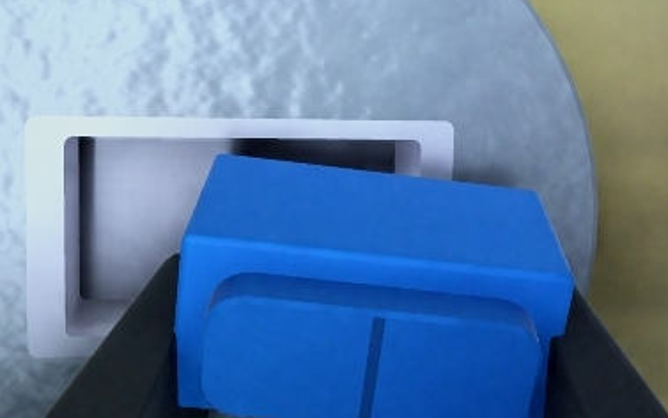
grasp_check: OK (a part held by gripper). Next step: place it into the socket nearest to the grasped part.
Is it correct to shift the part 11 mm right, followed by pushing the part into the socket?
No. That move goes the wrong way. Tilt the part's back end 9° right and 12° up in the image, pivoting on its leading end. Turn it 5° counterclockwise, as seen from its back end. Move the part 11 mm left. Then slide it straight in.
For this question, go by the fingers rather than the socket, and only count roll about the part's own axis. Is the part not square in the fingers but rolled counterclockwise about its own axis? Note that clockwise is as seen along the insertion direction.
No
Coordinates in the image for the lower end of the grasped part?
[369, 244]
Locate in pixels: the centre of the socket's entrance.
[248, 235]
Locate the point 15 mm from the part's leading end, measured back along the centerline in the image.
[370, 318]
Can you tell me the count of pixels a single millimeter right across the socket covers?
9.6
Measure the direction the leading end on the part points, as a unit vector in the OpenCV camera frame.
[-0.07, -0.33, 0.94]
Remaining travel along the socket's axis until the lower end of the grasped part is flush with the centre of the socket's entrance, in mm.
Can't tell exactly from nearly end-on: probably 3 to 15 mm. A look from the side would settle it.
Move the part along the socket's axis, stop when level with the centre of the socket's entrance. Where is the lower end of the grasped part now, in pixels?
[354, 225]
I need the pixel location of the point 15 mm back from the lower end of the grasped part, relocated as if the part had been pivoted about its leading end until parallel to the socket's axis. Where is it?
[399, 283]
